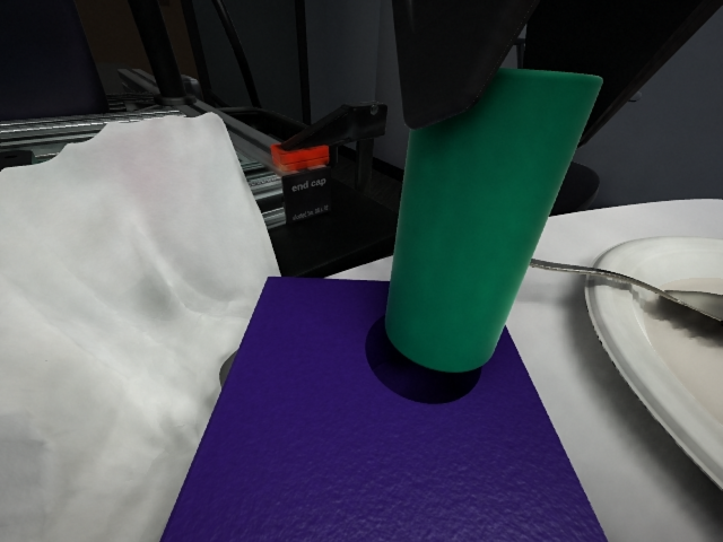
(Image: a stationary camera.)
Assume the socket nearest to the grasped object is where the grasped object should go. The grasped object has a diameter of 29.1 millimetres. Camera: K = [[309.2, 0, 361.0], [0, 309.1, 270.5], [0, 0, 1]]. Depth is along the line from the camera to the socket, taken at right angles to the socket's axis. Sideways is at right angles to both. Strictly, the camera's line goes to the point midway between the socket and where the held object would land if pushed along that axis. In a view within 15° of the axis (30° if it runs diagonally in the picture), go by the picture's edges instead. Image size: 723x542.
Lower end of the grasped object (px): (437,330)
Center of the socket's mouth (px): (422,348)
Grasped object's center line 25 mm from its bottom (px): (459,247)
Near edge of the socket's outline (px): (408,399)
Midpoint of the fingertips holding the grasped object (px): (506,140)
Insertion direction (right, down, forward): [-0.04, 0.79, 0.61]
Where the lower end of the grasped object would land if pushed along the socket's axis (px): (436,333)
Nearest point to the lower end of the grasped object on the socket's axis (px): (423,344)

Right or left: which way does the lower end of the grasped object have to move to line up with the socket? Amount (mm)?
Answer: 2.6 mm left

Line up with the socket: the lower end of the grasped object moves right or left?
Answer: Left

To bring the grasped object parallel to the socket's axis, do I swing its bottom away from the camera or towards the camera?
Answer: Away

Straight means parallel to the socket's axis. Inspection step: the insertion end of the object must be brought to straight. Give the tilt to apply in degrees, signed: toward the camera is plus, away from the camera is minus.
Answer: -5.6°

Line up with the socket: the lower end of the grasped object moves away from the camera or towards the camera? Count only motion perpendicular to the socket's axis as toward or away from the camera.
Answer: Towards

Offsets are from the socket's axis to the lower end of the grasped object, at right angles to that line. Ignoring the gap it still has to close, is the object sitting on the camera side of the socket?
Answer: No
